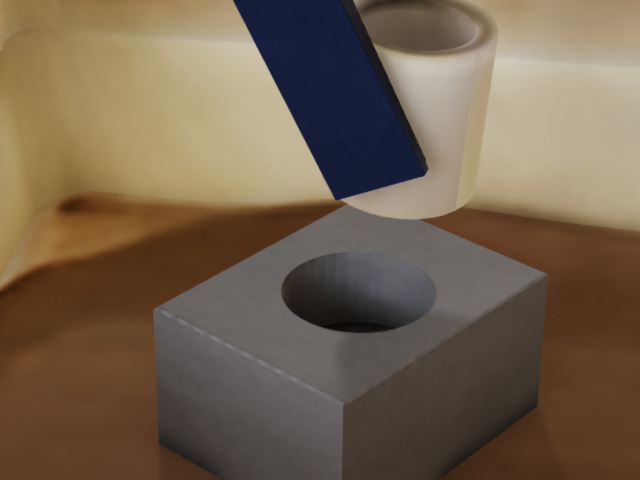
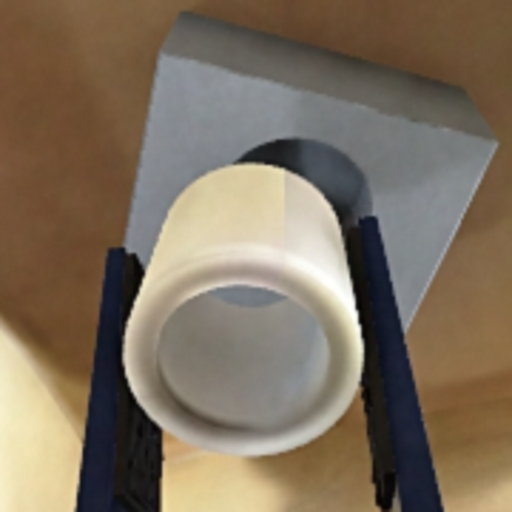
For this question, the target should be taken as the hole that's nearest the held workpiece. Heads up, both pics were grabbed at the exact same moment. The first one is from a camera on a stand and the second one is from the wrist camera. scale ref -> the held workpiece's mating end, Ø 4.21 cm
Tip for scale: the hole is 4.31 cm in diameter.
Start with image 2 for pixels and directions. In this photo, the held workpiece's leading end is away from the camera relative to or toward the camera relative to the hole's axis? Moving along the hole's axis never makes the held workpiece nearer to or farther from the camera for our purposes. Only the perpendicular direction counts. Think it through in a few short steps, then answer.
Image 2: leading end at (251, 249), hole at (292, 213)
Image 1: leading end at (398, 180), hole at (358, 290)
Let g be the gap along the axis, d the offset away from image 2's camera, and s the offset to the right in image 2
s ≈ -10.2 mm
In image 2 it looks 8.1 mm out along the axis: 0.45 g + 0.89 d + 0.05 s = 8.1
In image 1 it looks 30.4 mm out along the axis: 0.85 g + 0.22 d - 0.47 s = 30.4
Solving: g = 31.8 mm, d = -6.4 mm
Answer: Toward

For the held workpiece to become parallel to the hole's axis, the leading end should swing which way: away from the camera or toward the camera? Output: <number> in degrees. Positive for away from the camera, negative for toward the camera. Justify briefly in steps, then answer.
If it were straight, the held workpiece would be seen about 30° from end-on
It's seen about 25° from end-on
Its back end leans 30 - 25 = 5° toward the camera, so its leading end points away from the camera
Answer: -5
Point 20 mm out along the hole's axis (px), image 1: (360, 228)
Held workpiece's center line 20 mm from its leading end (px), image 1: (406, 115)
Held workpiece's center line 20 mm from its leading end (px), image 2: (248, 290)
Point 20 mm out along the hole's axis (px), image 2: (293, 249)
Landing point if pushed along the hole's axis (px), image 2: (255, 191)
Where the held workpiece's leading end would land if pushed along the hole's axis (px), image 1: (395, 279)
